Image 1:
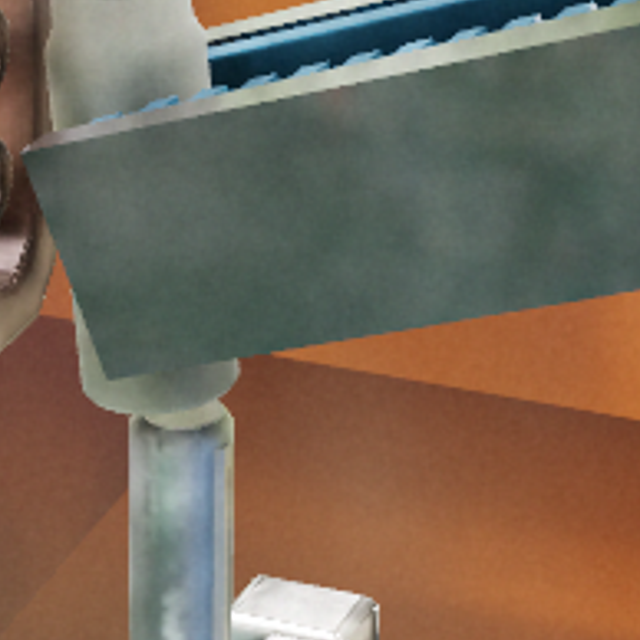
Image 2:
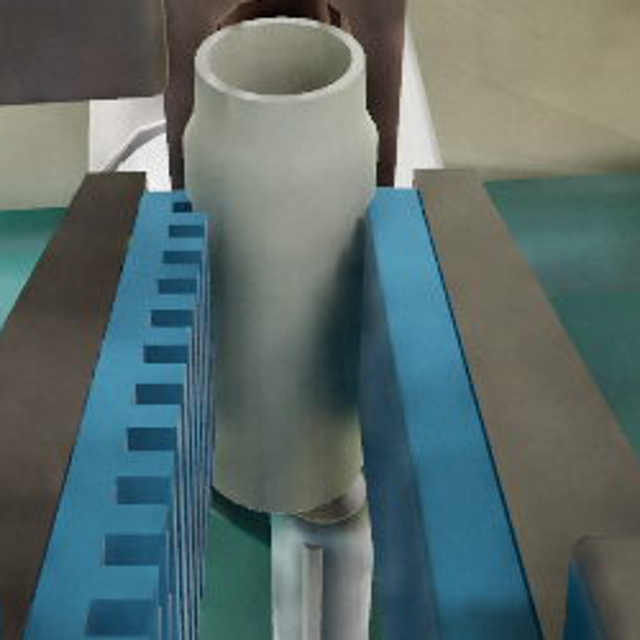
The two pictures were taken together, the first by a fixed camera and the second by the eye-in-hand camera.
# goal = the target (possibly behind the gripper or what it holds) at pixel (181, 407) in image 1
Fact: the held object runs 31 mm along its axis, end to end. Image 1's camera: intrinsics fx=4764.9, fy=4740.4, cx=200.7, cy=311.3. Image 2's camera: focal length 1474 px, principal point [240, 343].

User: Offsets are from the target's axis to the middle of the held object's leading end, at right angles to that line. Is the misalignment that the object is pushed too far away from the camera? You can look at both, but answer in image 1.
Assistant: No
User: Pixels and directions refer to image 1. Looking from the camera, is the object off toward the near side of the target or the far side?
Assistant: Near side
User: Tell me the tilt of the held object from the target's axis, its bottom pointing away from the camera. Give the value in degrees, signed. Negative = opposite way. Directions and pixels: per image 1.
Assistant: -3
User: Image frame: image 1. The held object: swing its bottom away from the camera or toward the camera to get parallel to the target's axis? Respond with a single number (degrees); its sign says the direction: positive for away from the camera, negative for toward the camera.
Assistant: +3
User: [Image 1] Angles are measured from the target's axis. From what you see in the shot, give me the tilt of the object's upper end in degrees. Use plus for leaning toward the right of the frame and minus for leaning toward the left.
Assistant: -6°
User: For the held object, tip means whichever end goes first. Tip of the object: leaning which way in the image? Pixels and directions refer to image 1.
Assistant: Right
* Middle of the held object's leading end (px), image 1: [161, 384]
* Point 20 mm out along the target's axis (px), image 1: [182, 149]
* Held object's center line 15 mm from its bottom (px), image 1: [140, 186]
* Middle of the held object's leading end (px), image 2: [281, 458]
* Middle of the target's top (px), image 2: [323, 487]
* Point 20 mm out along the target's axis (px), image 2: [328, 279]
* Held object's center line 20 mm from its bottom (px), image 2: [280, 216]
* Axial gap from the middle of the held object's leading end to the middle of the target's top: 3 mm
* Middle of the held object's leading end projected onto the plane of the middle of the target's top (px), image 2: [282, 486]
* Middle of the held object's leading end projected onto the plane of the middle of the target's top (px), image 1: [161, 423]
